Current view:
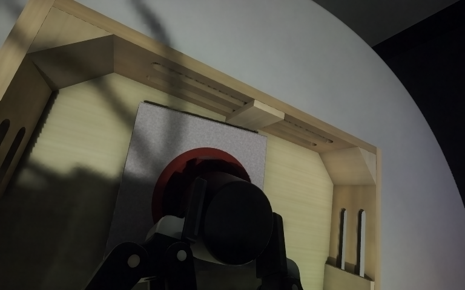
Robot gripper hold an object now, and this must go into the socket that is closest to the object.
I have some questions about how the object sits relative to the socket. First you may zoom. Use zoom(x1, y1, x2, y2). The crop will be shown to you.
zoom(110, 100, 300, 290)
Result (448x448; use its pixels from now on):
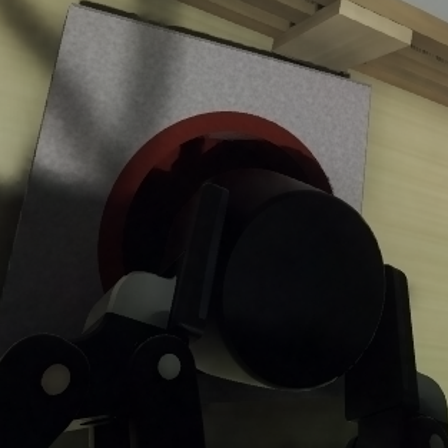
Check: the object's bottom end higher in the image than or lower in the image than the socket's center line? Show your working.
Leading end at (250, 268), socket at (232, 237)
Gap along the axis ≈ 1.8 mm
Pushed straight in, it lands at (247, 268)
Its miss has a component of 26.5 px down in the image
Scale that way ≈ 3.34 px/mm
Offset = 26.5 / 3.34 = 7.9 mm
Final answer: Lower
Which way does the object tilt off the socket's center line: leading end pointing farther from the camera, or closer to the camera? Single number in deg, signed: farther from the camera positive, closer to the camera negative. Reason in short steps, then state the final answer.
If it were straight, the object would be seen about 25° from end-on
It's seen about 24° from end-on
Its back end leans 25 - 24 = 1° closer to the camera, so its leading end points farther from the camera
Final answer: 1
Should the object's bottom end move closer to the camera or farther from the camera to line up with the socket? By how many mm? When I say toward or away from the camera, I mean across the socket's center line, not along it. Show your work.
Leading end at (250, 268), socket at (232, 237)
Gap along the axis ≈ 1.8 mm
Pushed straight in, it lands at (247, 268)
Its miss has a component of 22.4 px farther from the camera
Scale that way ≈ 2.95 px/mm
Offset = 22.4 / 2.95 = 7.6 mm
Final answer: 7.6 mm closer
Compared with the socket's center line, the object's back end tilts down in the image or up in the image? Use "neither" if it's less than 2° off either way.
neither
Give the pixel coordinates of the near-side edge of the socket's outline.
(128, 210)
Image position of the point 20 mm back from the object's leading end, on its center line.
(278, 277)
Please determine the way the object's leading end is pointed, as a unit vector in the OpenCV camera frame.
[-0.45, 0.15, 0.88]
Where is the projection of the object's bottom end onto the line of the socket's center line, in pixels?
(234, 237)
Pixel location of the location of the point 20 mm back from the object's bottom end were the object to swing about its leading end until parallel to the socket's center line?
(279, 277)
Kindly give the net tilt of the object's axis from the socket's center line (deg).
1
